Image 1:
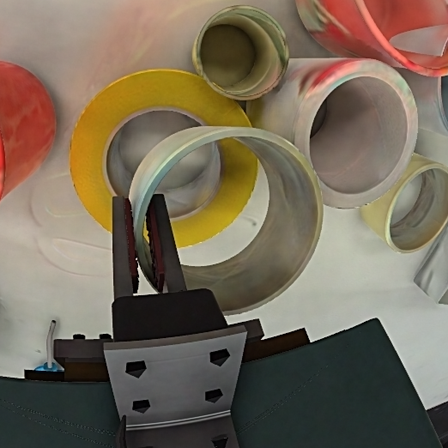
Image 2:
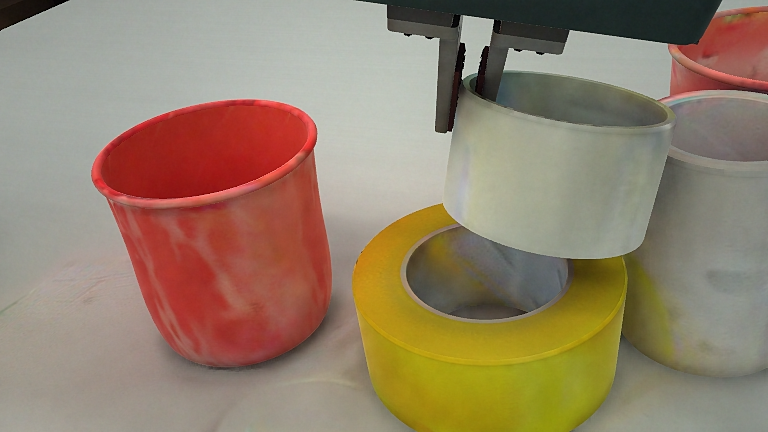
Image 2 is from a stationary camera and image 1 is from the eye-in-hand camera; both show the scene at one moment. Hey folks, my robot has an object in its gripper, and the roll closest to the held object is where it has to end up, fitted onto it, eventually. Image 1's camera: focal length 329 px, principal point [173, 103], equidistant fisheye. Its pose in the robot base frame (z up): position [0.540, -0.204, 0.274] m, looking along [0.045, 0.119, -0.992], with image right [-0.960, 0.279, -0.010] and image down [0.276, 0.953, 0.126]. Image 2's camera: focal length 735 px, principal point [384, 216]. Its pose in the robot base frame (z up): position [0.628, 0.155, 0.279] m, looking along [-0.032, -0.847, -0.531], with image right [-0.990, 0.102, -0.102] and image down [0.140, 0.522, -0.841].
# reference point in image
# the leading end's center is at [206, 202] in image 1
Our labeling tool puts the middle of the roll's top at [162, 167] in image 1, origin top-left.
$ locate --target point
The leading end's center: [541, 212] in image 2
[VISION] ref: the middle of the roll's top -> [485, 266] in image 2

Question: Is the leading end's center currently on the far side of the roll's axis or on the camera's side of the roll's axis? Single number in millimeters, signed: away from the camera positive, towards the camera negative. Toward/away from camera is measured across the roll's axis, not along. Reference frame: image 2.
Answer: -10.5
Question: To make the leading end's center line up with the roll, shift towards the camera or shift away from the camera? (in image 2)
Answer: Away
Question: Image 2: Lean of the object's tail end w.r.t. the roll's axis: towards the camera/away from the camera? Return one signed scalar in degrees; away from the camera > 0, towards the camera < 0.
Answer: 10.3
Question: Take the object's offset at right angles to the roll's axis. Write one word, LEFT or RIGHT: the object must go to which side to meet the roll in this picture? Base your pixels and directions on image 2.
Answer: LEFT
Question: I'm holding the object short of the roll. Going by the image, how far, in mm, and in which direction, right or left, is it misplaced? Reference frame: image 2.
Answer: 26.4 mm, right
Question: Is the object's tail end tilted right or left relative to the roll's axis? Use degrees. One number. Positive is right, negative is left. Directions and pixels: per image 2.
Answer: 10.9
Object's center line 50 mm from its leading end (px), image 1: [235, 227]
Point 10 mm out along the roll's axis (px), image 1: [162, 172]
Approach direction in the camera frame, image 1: [0.01, -0.13, 0.99]
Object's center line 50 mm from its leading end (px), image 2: [564, 105]
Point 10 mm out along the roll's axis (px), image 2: [485, 250]
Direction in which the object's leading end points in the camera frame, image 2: [-0.11, 0.91, 0.40]
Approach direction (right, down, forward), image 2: [0.10, 0.84, 0.53]
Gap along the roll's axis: 38.3 mm
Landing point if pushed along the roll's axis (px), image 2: [540, 279]
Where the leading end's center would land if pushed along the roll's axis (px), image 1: [201, 180]
